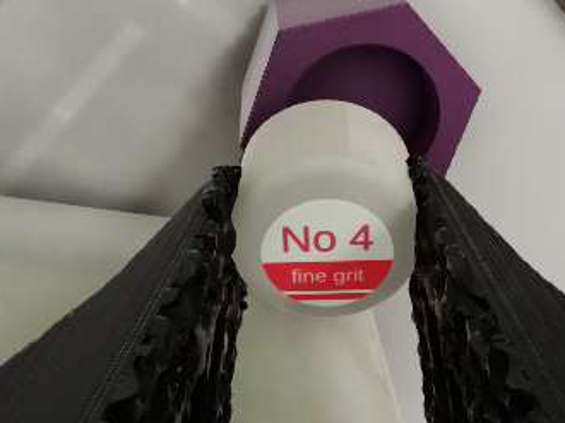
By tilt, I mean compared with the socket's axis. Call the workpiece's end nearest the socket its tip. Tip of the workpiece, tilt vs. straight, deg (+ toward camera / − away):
3°
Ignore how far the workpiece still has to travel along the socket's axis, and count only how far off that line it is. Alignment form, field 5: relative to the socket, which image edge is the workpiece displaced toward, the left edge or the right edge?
Left edge
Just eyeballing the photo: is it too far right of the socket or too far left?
It's too far left.
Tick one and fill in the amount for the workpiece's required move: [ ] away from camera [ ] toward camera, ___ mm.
Toward camera, 0.9 mm
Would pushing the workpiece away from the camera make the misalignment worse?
Yes
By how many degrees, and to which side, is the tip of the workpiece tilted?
8° to the right
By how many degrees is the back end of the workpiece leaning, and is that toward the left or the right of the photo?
8°, toward the left.
